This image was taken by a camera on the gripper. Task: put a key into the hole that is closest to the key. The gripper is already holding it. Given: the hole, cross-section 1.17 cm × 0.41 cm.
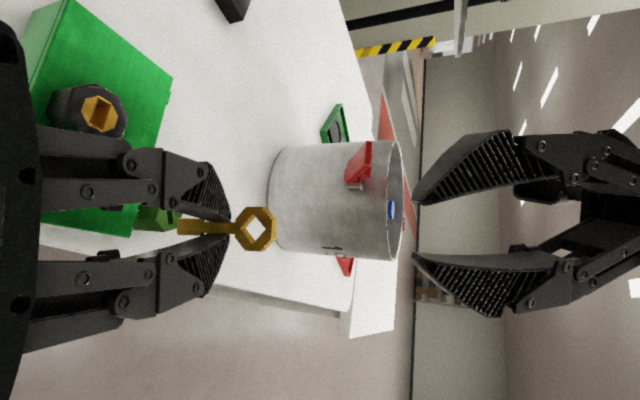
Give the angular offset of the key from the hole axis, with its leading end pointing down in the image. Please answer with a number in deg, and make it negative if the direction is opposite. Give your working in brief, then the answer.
Leading end at [177, 226]
50 mm back along its center line: [238, 228]
If it were straight, that would be at [239, 230]
The difference has a component of 2.2 px up in the image
At about 1.65 px/mm, that's 2.2 / 1.65 = 1.3 mm
Its tail end leans asin(1.3 / 50) = 1° that way, so its leading end points down in the image
=> +1
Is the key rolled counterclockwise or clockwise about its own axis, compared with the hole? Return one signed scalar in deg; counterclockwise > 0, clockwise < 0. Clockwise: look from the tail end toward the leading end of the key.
-13
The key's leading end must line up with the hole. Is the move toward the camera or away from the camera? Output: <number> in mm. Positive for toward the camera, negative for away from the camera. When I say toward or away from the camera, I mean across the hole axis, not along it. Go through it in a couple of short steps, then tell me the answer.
Leading end at [177, 226], hole at [170, 216]
Gap along the axis ≈ 10.9 mm
Pushed straight in, it lands at [165, 225]
Its miss has a component of 3.4 px toward the camera
Scale that way ≈ 1.21 px/mm
Offset = 3.4 / 1.21 = 2.8 mm
=> -2.8
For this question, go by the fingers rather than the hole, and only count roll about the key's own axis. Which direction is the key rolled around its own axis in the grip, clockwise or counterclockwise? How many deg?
1° counterclockwise
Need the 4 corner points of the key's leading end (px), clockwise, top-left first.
[176, 218], [179, 218], [178, 233], [175, 234]
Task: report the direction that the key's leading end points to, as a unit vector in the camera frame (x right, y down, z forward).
[-0.92, 0.01, 0.38]
